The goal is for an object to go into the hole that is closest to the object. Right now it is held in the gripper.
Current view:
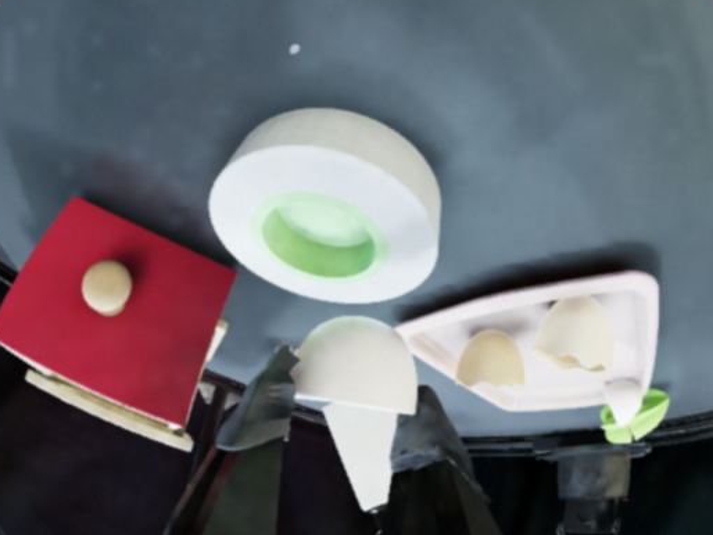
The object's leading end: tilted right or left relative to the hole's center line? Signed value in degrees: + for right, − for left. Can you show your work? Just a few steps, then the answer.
Leading end at x=363, y=320
20 mm back along its center line: x=353, y=383
If it were straight, that would be at x=351, y=381
The difference has a component of 3.4 px right
At about 3.36 px/mm, that's 3.4 / 3.36 = 1.0 mm
Its back end leans asin(1.0 / 20) = 3° that way, so its leading end points left
Final answer: -3

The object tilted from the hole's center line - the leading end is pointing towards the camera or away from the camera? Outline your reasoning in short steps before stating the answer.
Leading end at x=363, y=320
20 mm back along its center line: x=353, y=383
If it were straight, that would be at x=351, y=381
The difference has a component of 3.1 px away from the camera
At about 0.92 px/mm, that's 3.1 / 0.92 = 3.4 mm
Its back end leans asin(3.4 / 20) = 10° that way, so its leading end points towards the camera
Final answer: towards

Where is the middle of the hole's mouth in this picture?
x=317, y=244

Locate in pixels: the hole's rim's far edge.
x=313, y=275

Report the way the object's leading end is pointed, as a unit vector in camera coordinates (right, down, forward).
[0.17, -0.95, 0.27]

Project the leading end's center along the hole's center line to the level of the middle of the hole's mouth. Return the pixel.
x=376, y=259
